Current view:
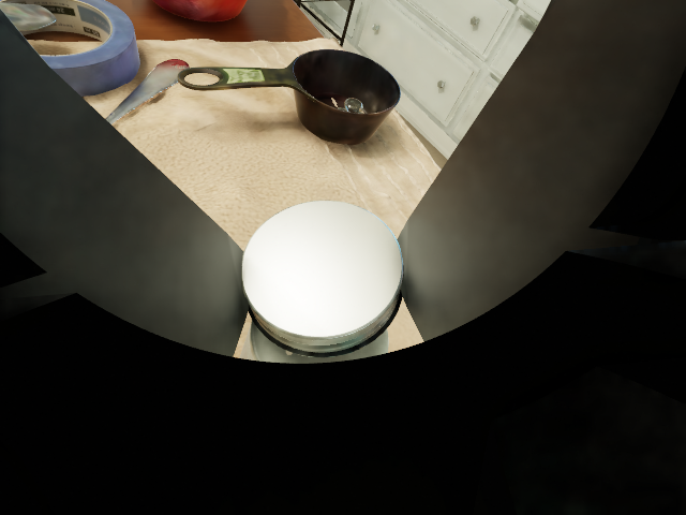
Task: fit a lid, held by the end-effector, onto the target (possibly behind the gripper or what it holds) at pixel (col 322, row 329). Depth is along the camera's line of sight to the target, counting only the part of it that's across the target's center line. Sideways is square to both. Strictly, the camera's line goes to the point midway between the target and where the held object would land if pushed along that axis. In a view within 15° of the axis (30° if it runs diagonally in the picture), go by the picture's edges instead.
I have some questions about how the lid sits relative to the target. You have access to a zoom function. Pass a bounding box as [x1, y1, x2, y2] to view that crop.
[130, 150, 490, 510]
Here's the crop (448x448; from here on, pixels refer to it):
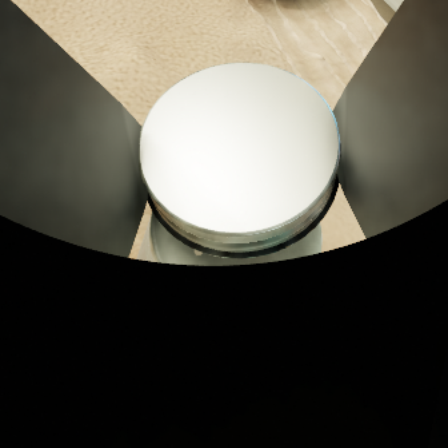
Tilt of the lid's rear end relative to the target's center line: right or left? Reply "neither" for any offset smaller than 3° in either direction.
Left
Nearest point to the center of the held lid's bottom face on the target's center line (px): (246, 211)
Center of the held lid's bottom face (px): (241, 162)
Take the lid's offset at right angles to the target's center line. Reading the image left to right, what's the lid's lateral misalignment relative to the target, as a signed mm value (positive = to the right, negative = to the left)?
-5.4 mm
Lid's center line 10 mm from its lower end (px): (239, 138)
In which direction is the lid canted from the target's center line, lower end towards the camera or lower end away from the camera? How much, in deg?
Away, 8°
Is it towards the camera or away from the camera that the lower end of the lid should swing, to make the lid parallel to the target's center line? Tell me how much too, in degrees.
Towards, 8°
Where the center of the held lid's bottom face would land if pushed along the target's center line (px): (236, 176)
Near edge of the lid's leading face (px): (201, 253)
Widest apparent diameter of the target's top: 177 px
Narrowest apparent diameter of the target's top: 160 px
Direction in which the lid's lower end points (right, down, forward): [0.01, 0.54, 0.84]
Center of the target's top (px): (240, 223)
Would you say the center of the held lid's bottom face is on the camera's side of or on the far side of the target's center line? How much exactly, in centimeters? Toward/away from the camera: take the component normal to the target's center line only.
Far side, 1.05 cm
